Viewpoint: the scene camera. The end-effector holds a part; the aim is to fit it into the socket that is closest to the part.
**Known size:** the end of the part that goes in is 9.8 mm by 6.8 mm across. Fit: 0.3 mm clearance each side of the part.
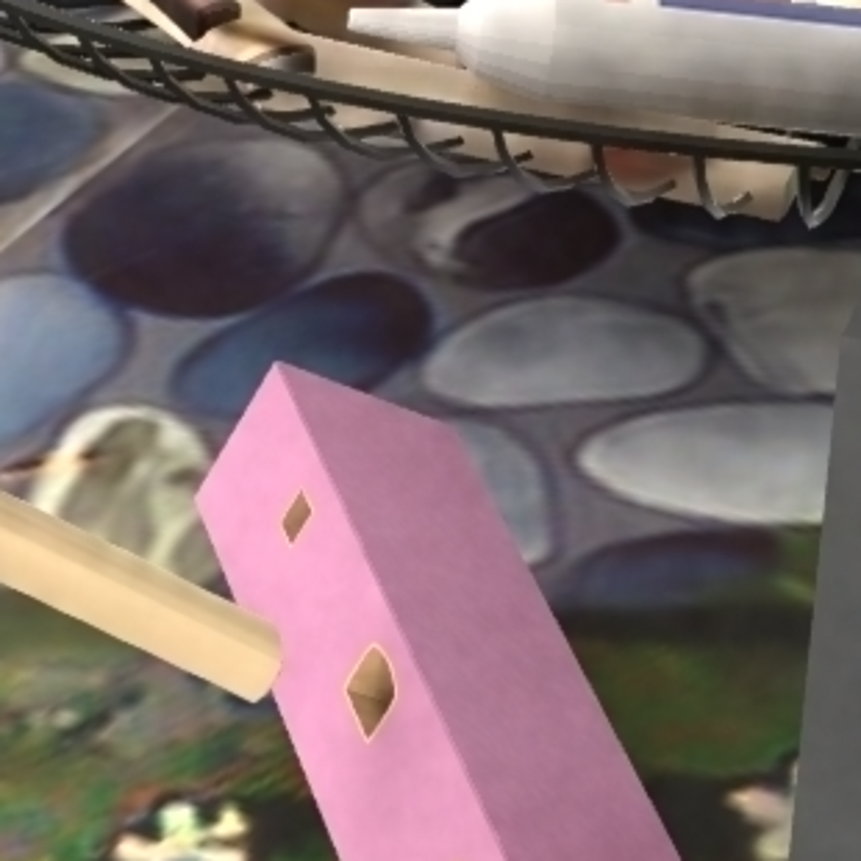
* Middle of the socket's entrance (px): (372, 689)
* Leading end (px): (269, 661)
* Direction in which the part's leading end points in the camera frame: [0.81, 0.38, 0.44]
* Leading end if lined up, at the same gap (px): (279, 658)
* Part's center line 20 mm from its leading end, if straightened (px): (115, 611)
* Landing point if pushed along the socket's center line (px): (362, 691)
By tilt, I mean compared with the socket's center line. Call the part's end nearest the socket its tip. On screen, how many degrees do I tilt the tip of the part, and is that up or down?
7°, up
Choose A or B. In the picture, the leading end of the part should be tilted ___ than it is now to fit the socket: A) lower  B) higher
B
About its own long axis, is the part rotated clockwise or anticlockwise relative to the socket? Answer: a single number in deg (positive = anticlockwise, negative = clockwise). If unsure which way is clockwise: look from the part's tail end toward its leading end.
0
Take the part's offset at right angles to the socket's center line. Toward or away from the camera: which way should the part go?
Toward the camera
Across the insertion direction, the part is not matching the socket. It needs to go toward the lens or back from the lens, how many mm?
Toward the lens, 2.1 mm.
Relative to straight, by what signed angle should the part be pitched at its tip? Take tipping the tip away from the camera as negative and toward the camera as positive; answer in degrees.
-3°
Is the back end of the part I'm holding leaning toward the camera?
No.
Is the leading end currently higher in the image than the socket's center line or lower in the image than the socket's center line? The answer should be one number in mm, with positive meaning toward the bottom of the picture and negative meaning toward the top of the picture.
+0.6
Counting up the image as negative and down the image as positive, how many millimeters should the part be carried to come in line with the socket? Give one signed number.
-0.6 mm
